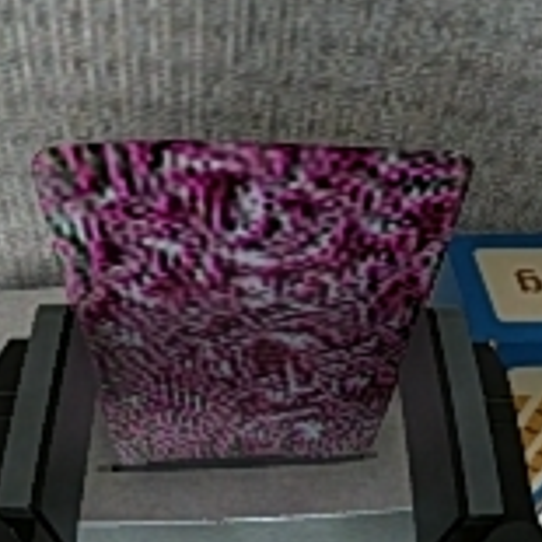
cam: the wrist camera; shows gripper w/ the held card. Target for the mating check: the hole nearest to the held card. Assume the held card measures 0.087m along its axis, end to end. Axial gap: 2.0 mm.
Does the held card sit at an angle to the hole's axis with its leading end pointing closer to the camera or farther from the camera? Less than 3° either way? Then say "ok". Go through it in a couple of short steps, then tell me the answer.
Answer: Leading end at [246, 458]
50 mm back along its center line: [251, 325]
If it were straight, that would be at [250, 309]
The difference has a component of 16.0 px closer to the camera
At about 4.55 px/mm, that's 16.0 / 4.55 = 3.5 mm
Its tail end leans asin(3.5 / 50) = 4° that way, so its leading end points farther from the camera
Answer: farther
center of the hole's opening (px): [238, 461]
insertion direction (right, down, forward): [0.08, 0.61, 0.79]
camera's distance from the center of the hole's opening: 15.3 cm
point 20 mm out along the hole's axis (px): [239, 414]
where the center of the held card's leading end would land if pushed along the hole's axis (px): [246, 462]
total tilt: 4°
